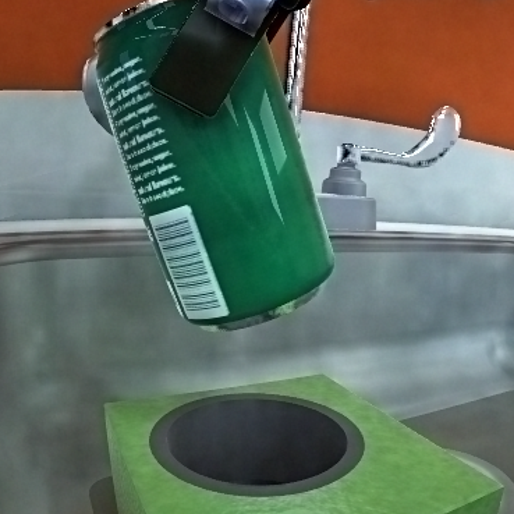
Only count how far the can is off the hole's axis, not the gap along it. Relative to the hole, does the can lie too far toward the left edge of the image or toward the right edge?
It lies too far toward the right edge.
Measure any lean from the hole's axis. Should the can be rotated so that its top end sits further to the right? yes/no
yes
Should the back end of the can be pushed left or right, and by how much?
Right, 21°
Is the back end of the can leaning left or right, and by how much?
Left, 21°
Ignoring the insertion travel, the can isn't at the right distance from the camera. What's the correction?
Bring it closer to the camera.
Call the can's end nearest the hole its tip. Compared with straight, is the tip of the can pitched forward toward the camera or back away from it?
The tip is pitched back away from the camera.
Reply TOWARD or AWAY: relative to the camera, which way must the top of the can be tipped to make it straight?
AWAY
